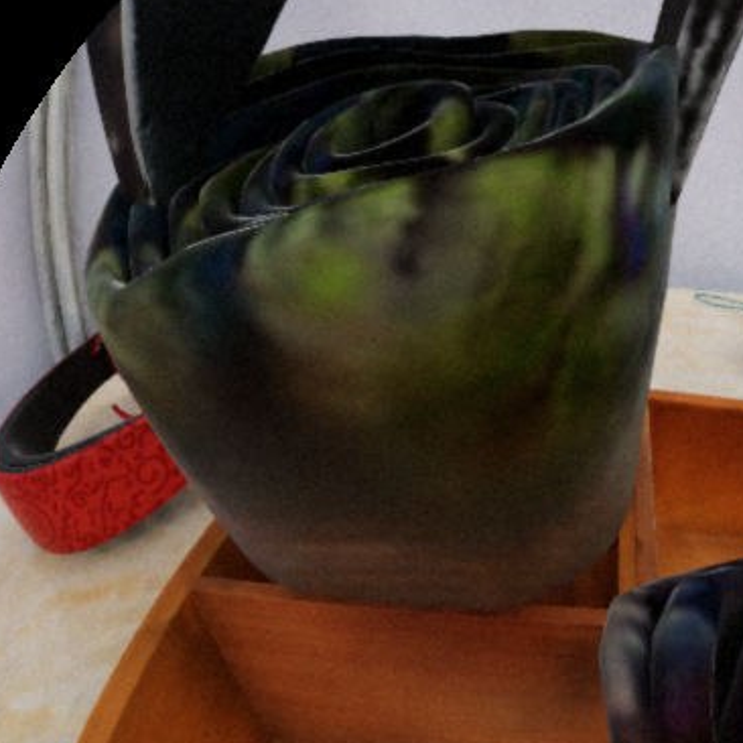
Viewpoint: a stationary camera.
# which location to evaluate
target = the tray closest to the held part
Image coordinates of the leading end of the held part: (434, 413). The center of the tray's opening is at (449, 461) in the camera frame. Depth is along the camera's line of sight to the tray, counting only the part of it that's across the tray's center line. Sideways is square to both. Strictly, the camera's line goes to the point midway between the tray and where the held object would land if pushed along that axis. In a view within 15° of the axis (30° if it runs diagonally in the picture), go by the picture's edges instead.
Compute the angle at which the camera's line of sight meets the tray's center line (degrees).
60.2
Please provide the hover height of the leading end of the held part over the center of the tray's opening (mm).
14.2
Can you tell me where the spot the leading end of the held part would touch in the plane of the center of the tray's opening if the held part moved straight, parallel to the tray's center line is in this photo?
(439, 476)
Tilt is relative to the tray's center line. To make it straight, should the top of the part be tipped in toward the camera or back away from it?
It should be tipped 19.6 degrees back away from the camera.
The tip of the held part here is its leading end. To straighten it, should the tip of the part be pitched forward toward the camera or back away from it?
The tip should be pitched forward toward the camera.
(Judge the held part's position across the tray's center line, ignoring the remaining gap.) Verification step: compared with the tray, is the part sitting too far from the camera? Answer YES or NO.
NO
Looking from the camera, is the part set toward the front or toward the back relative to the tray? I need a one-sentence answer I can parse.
It is set toward the front.
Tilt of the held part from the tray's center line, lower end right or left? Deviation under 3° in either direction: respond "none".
Right
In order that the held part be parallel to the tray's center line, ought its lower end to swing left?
Yes
